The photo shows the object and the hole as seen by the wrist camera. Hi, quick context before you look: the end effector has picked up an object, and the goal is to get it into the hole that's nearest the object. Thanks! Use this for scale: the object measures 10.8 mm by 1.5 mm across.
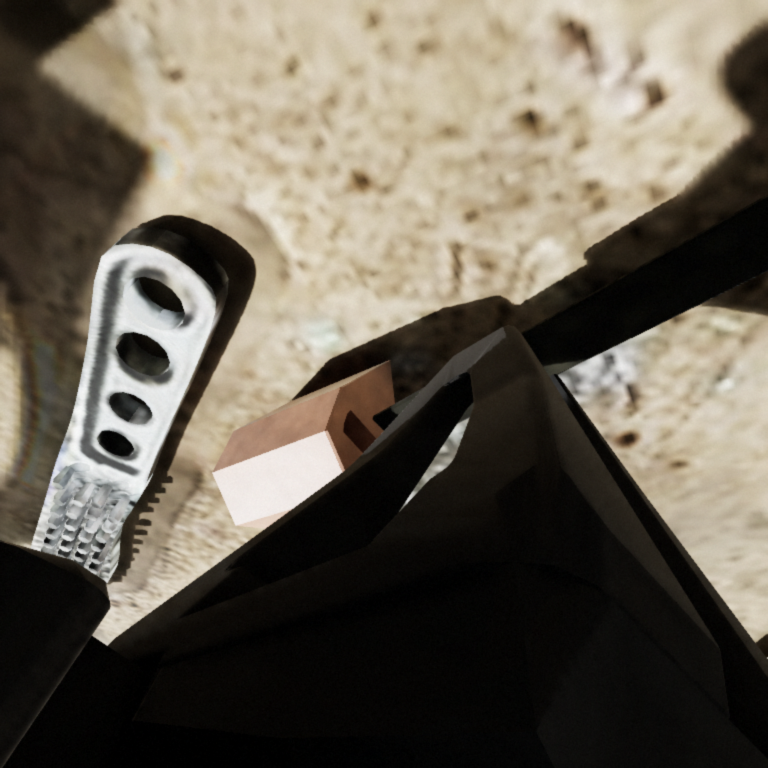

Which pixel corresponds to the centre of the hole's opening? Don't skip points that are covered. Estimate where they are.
(366, 442)
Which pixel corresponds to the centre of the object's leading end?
(388, 433)
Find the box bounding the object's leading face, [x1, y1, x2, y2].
[371, 416, 404, 450]
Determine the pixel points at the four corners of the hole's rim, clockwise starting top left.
(349, 408), (389, 453), (384, 476), (341, 430)
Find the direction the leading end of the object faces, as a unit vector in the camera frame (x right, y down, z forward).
[-0.70, 0.42, 0.58]
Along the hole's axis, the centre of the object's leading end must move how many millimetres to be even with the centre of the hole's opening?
5 mm
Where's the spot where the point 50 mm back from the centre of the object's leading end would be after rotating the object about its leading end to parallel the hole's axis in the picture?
(611, 356)
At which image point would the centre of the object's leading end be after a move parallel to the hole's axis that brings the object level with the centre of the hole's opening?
(370, 439)
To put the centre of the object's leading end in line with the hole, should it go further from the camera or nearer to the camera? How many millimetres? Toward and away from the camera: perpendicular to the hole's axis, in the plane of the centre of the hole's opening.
nearer, 2 mm
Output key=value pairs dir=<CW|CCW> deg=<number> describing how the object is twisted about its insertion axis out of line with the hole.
dir=CW deg=6
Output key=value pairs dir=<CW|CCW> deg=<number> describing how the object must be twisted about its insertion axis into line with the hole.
dir=CCW deg=6
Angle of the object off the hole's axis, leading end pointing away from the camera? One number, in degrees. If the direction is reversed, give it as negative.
7
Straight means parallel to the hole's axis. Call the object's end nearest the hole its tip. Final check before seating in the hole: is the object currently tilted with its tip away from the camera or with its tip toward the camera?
It is tilted with its tip 7° away from the camera.
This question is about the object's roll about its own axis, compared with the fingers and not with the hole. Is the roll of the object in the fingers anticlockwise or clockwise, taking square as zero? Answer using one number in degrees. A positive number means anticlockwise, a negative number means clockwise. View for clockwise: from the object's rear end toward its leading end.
-1
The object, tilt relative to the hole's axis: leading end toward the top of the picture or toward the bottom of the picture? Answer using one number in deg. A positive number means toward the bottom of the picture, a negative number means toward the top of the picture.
7
